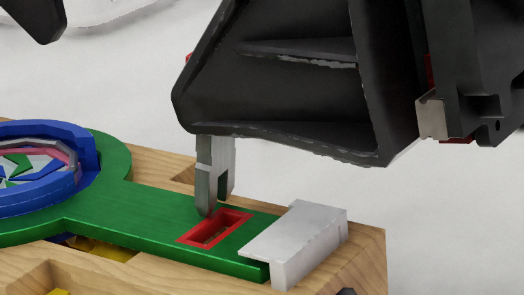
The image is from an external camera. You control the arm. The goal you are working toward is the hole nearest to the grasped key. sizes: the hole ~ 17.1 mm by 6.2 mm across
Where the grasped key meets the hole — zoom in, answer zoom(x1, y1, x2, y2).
zoom(110, 70, 310, 270)
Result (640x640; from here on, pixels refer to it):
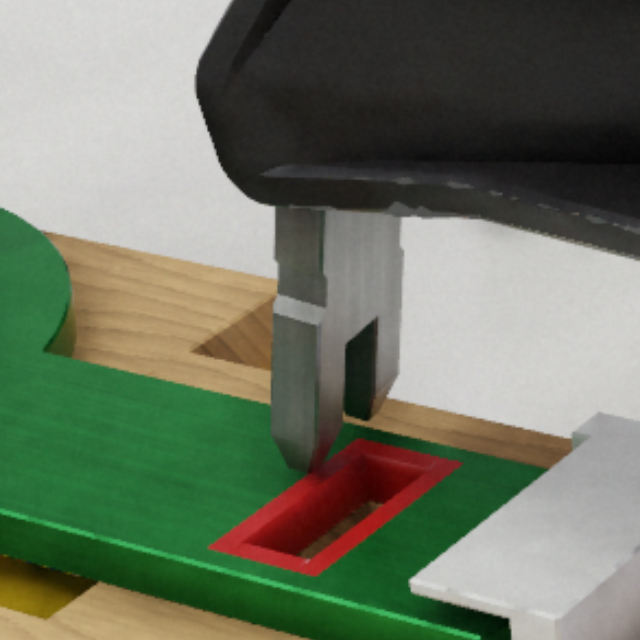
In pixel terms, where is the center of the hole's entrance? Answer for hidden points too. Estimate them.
(337, 505)
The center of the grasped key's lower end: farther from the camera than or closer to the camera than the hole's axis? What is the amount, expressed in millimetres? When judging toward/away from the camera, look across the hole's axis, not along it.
farther, 11.7 mm
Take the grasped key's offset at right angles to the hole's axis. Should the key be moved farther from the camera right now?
No
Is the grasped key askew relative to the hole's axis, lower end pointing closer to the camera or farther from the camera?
farther
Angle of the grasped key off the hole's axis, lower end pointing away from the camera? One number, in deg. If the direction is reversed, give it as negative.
5
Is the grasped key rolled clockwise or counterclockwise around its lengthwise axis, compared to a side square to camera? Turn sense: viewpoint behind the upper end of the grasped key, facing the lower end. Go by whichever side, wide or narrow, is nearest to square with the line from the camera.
clockwise
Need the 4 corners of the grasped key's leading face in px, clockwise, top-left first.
(279, 470), (355, 400), (387, 410), (311, 480)
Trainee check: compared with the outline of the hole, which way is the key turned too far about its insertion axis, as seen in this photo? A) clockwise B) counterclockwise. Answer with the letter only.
B
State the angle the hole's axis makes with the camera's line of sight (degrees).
62°
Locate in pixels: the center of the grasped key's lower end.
(334, 439)
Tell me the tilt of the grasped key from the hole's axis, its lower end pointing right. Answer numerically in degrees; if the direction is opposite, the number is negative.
-7
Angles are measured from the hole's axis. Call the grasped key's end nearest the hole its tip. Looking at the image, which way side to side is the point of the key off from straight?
Left
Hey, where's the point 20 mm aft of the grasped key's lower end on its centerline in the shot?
(340, 249)
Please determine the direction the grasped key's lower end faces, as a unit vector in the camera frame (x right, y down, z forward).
[-0.05, 0.88, 0.48]
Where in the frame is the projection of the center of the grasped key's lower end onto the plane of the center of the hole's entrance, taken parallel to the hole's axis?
(334, 446)
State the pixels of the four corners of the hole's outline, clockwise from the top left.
(249, 541), (364, 456), (422, 470), (308, 556)
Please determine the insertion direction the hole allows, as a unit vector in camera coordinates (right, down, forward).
[0.09, 0.91, 0.41]
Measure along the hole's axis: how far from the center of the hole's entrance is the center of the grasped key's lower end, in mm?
0.6 mm
